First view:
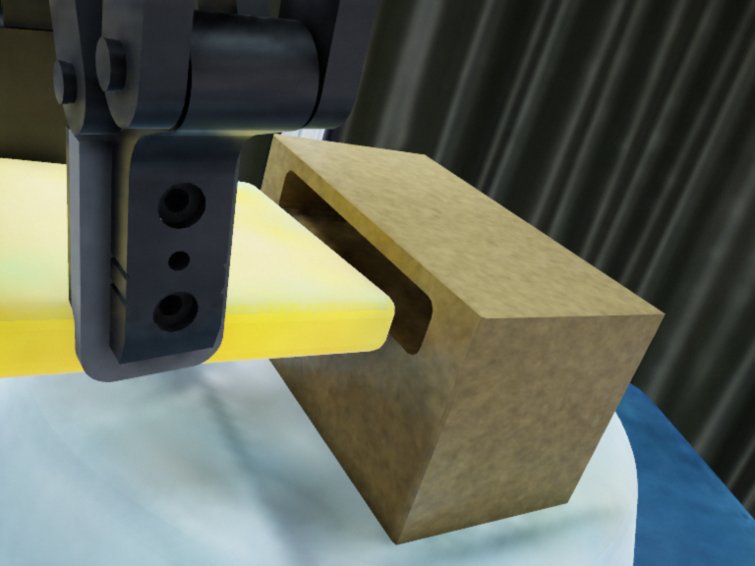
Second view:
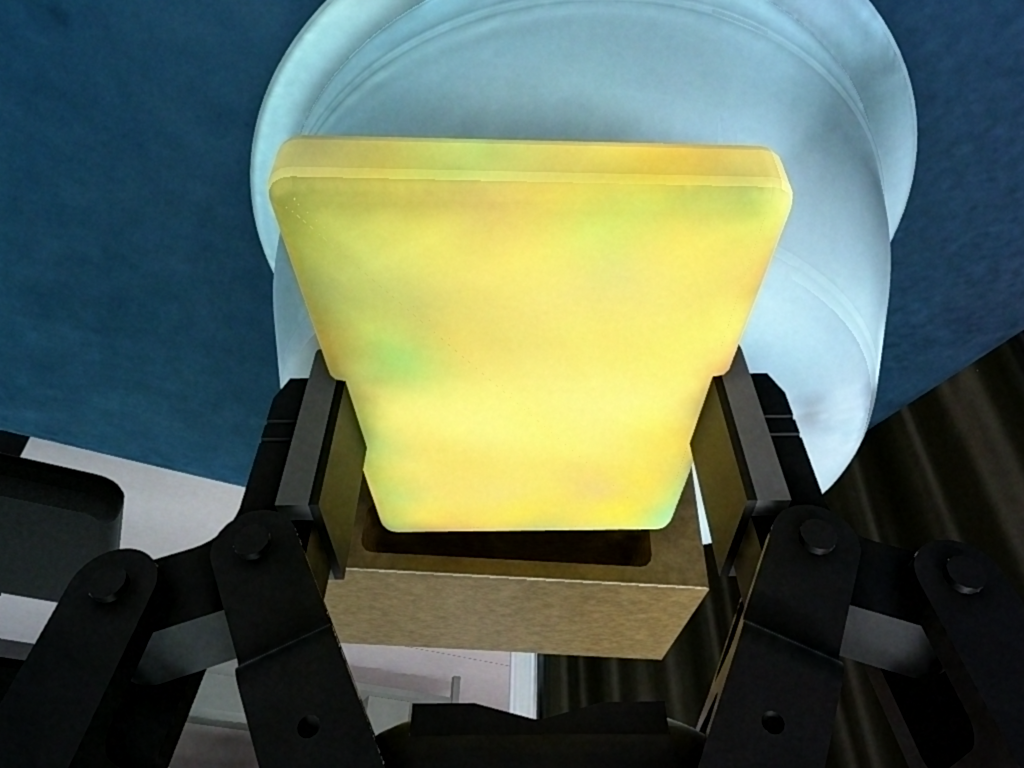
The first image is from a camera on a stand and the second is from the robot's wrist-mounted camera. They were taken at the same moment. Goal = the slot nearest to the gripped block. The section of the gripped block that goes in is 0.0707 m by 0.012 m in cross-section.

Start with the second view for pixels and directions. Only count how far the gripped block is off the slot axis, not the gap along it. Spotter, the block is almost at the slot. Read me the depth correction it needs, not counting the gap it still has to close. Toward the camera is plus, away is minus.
+4 mm
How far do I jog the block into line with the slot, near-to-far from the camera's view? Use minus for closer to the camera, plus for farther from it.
-4 mm
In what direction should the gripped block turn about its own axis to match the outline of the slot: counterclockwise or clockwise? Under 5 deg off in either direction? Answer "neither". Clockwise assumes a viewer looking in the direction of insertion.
neither
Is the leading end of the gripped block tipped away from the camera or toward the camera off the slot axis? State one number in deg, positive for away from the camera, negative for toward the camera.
+2
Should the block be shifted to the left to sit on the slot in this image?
Yes
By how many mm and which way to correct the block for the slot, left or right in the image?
4 mm left
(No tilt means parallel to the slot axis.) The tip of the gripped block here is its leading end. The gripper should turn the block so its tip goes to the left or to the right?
So the tip goes to the left.
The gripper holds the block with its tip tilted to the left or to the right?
The tip is tilted to the right.
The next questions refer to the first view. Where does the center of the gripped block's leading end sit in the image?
(313, 256)
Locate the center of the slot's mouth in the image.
(342, 250)
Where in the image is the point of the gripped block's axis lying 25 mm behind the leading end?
(215, 252)
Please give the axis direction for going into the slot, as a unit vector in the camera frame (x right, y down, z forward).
[0.82, 0.01, 0.57]
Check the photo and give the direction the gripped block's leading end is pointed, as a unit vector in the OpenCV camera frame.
[0.79, 0.01, 0.62]
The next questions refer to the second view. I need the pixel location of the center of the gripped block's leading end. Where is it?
(525, 512)
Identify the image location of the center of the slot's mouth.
(507, 534)
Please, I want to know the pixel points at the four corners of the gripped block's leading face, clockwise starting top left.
(390, 493), (659, 491), (664, 532), (385, 534)
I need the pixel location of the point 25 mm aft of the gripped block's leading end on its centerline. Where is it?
(526, 461)
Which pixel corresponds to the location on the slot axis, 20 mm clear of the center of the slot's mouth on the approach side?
(512, 494)
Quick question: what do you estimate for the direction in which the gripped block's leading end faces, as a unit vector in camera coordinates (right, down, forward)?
[0.00, 0.60, 0.80]
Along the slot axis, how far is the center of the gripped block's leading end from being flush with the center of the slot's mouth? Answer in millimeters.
5 mm
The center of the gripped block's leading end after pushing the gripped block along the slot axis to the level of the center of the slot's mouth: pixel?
(523, 521)
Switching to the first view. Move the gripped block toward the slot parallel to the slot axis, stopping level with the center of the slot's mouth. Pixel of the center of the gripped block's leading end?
(331, 257)
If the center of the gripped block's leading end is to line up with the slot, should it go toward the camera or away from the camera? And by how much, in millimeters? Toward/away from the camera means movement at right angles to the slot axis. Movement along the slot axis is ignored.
toward, 5 mm
